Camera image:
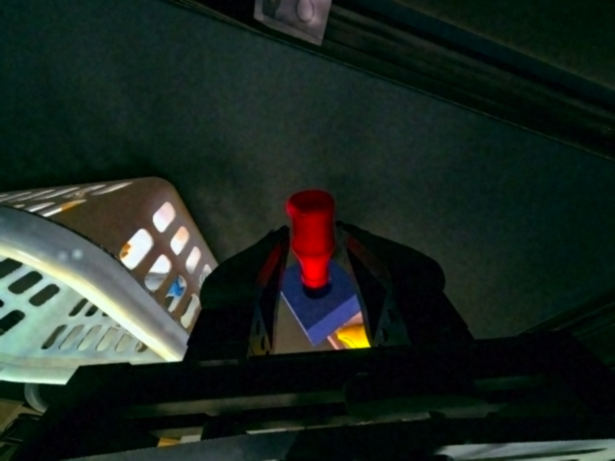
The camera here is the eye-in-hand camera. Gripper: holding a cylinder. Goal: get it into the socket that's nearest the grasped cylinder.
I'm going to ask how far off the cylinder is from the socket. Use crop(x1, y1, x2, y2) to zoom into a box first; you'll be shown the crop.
crop(230, 180, 380, 330)
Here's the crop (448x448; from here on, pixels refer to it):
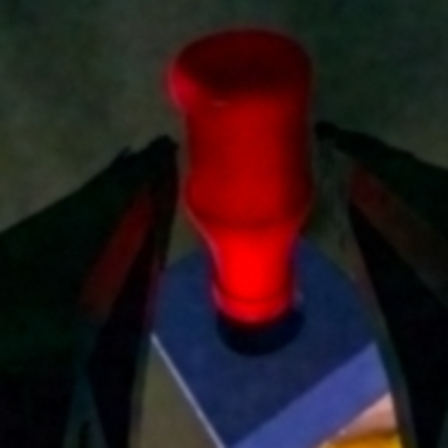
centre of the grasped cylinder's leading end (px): [254, 291]
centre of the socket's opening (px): [260, 315]
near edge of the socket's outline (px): [274, 352]
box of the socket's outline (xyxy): [215, 278, 306, 355]
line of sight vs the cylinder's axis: 41 degrees
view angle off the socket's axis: 40 degrees
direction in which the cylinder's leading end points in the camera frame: [0.06, 0.80, 0.60]
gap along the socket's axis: 12.7 mm
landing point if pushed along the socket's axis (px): [264, 318]
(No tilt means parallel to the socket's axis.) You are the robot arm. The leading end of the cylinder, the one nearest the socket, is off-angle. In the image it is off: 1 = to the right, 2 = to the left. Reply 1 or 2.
2
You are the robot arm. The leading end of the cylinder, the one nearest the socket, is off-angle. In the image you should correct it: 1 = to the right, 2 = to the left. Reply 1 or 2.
1
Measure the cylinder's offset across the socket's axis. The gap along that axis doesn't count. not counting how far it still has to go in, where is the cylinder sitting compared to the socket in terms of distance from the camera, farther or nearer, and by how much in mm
nearer, 1.8 mm
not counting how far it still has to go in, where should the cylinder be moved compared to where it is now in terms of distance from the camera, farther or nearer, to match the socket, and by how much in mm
farther, 1.8 mm
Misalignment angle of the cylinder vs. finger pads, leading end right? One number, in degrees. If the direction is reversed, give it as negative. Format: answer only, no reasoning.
+1
